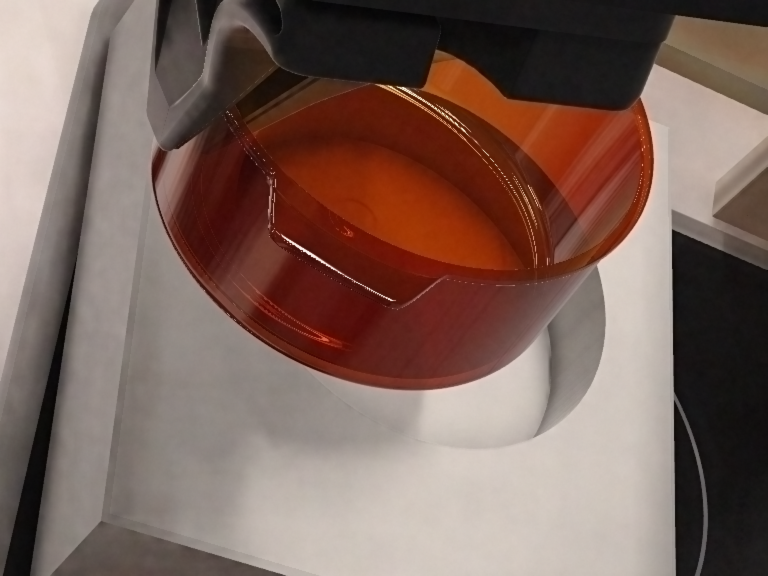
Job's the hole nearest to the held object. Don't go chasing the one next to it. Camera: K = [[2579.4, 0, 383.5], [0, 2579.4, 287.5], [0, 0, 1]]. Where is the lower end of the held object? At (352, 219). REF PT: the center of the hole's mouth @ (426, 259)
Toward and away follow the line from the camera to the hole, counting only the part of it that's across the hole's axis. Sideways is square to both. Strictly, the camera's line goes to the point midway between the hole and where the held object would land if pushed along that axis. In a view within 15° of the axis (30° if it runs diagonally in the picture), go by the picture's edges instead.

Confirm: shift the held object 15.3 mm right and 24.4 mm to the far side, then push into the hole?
No. Swing the held object's upper end 8 degrees right and 2 degrees to the near side, pivoting on its bottom. Then make that move, and slide it straight in.
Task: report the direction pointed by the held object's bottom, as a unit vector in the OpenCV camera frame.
[-0.38, 0.60, 0.71]
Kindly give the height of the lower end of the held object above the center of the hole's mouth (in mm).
20.1
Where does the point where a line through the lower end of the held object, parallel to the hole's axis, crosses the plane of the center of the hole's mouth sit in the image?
(304, 272)
